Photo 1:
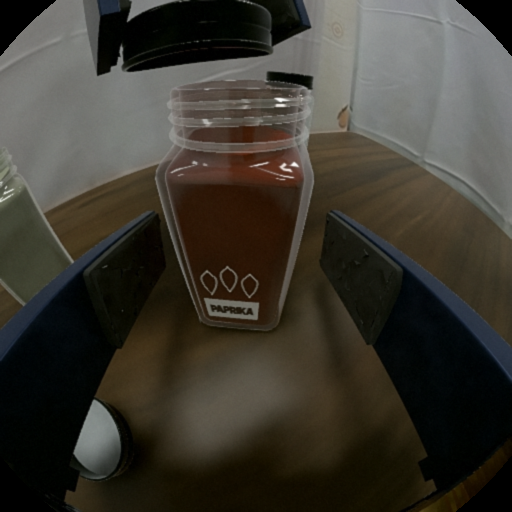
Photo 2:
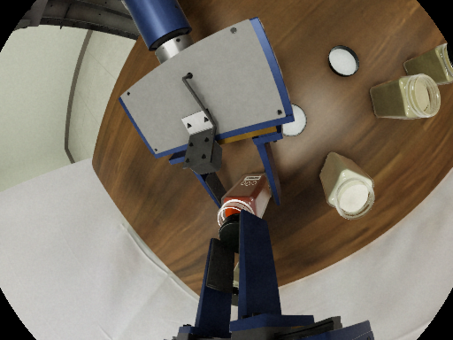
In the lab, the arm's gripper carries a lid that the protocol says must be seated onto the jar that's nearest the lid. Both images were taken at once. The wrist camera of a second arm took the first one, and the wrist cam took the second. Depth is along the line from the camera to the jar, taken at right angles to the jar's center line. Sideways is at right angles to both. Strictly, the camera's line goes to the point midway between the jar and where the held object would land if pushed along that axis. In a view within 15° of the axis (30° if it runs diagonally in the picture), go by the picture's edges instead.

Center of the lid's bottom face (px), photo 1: [197, 57]
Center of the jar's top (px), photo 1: [239, 82]
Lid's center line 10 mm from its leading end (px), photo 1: [195, 26]
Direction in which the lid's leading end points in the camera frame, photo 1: [0.00, 0.69, 0.72]
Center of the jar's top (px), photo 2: [233, 222]
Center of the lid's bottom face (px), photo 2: [242, 231]
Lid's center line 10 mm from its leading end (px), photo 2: [239, 237]
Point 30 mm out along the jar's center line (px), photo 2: [220, 239]
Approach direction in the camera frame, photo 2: [0.39, -0.28, 0.88]
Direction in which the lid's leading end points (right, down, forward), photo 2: [0.35, -0.31, 0.88]
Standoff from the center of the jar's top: 8.0 mm
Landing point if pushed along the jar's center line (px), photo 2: [245, 226]
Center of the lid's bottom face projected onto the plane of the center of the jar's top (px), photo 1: [198, 83]

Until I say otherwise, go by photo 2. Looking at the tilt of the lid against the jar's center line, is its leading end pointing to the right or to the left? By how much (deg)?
3° left

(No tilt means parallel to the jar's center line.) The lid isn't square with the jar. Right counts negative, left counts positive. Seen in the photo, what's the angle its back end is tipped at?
-3°

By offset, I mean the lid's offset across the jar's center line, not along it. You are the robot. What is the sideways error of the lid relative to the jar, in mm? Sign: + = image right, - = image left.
+12.7 mm

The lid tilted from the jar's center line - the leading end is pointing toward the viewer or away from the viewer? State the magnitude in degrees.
0°

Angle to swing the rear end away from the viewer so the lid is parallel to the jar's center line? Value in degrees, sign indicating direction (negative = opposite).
0

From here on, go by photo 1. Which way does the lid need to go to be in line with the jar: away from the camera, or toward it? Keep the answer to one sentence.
It needs to go toward the camera.

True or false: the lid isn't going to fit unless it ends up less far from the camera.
True
